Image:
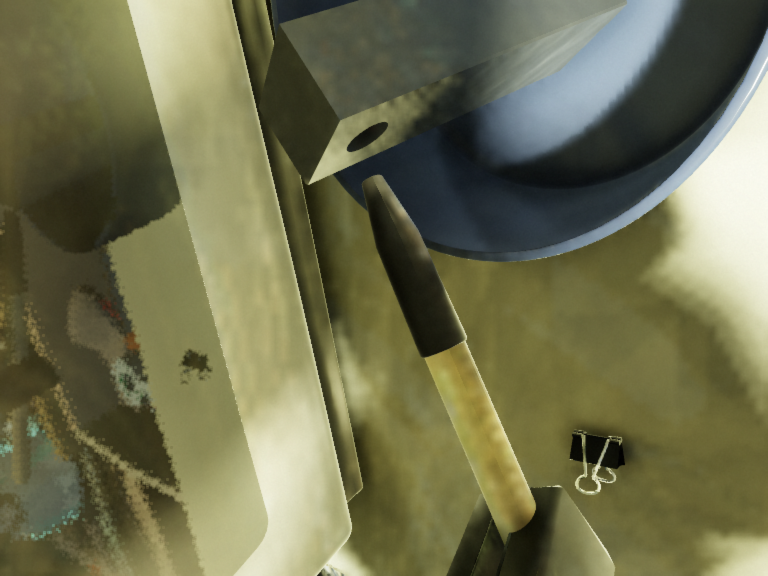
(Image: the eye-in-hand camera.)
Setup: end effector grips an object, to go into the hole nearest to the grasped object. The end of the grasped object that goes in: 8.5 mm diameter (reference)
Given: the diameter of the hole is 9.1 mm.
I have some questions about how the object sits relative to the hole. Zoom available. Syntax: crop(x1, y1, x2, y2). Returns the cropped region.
crop(250, 110, 520, 380)
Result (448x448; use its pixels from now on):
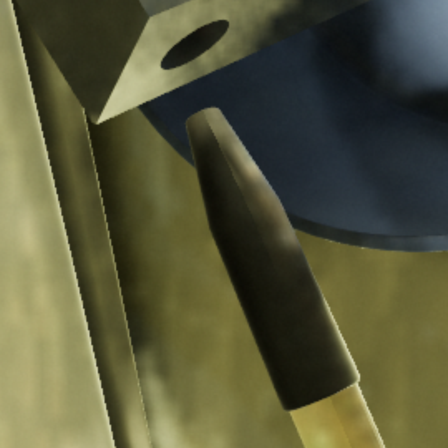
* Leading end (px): (201, 114)
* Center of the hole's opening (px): (194, 45)
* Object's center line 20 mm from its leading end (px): (272, 278)
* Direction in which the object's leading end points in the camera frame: [-0.39, -0.92, 0.07]
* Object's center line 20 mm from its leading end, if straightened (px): (296, 266)
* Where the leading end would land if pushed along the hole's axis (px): (167, 60)
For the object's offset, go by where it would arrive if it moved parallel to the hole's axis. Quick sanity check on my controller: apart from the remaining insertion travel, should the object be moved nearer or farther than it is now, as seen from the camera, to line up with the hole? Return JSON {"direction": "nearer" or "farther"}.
{"direction": "farther"}
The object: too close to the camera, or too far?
Too close
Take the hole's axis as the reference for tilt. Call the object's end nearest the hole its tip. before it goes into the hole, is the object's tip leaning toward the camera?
no
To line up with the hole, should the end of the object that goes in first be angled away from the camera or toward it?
toward
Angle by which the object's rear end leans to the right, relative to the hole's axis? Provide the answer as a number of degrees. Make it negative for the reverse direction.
-9
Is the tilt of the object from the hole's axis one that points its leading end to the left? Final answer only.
No
